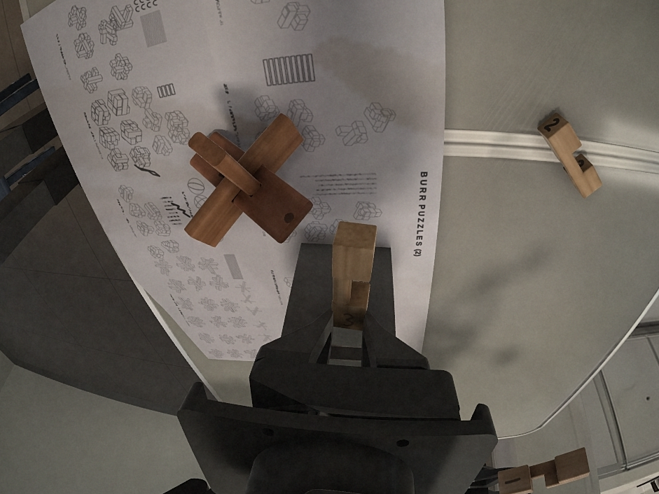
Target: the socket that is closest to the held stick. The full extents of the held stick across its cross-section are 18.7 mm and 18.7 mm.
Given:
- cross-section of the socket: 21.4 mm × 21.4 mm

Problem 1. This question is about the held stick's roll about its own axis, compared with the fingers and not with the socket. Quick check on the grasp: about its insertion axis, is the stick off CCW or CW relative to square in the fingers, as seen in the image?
CW
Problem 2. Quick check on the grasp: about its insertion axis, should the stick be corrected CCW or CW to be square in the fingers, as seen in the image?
CCW
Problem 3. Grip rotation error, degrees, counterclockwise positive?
-5°
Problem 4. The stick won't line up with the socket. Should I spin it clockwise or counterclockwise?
Spin it 6° counterclockwise.
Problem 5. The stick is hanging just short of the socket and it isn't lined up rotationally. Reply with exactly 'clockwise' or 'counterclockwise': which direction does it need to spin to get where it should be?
counterclockwise
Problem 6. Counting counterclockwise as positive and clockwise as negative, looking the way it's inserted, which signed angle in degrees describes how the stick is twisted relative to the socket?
-6°
